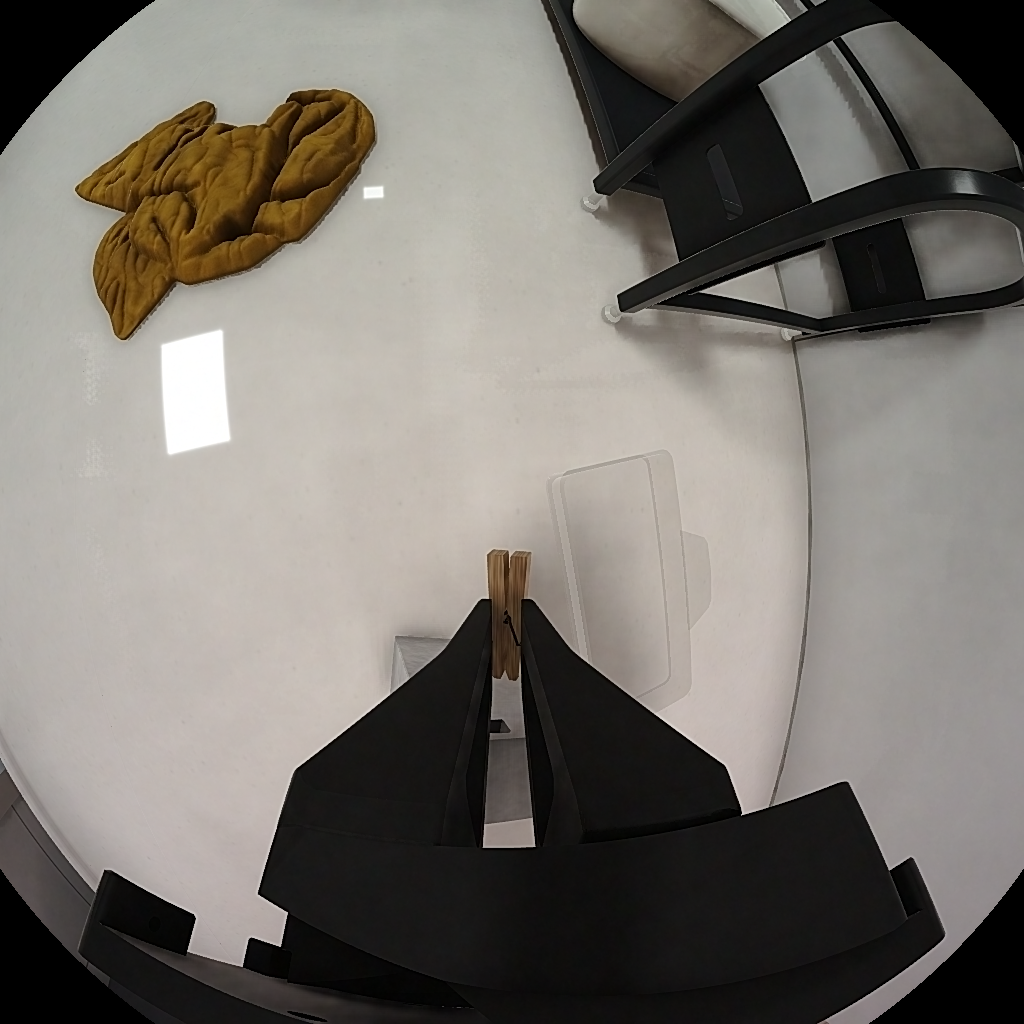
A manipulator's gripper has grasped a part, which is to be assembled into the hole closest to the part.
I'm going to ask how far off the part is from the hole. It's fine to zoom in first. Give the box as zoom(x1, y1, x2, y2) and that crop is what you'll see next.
zoom(400, 550, 610, 760)
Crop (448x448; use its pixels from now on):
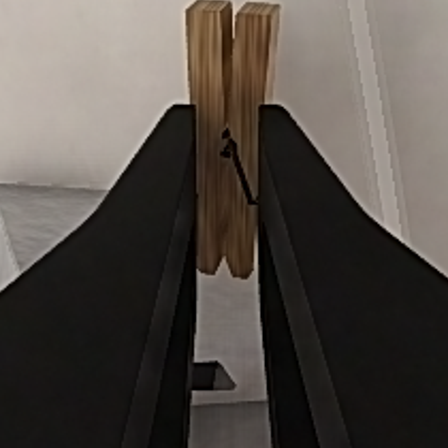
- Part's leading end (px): x=228, y=265
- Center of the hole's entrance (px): x=196, y=376
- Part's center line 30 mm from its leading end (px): x=233, y=56
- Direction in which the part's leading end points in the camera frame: [-0.02, 0.99, 0.14]
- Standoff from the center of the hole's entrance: 17.4 mm
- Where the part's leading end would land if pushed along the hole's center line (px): x=210, y=372
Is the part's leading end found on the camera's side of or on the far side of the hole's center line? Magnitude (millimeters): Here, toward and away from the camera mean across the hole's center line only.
Far side, 1.8 mm
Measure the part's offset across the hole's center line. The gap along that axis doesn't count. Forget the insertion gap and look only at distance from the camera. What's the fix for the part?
Move it toward the camera.
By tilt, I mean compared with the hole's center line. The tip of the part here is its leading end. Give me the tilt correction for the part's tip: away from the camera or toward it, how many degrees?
Toward the camera, 7°
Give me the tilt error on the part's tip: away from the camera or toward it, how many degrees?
Away from the camera, 7°
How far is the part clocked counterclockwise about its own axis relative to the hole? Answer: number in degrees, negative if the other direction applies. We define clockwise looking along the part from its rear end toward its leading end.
-33
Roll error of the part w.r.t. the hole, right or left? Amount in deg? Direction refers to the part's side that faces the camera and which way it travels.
Left, 33°
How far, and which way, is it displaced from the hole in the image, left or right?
1.9 mm right
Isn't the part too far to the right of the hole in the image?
Yes
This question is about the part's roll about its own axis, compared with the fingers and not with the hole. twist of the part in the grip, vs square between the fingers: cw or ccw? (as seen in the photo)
cw
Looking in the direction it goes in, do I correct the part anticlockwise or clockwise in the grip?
anticlockwise
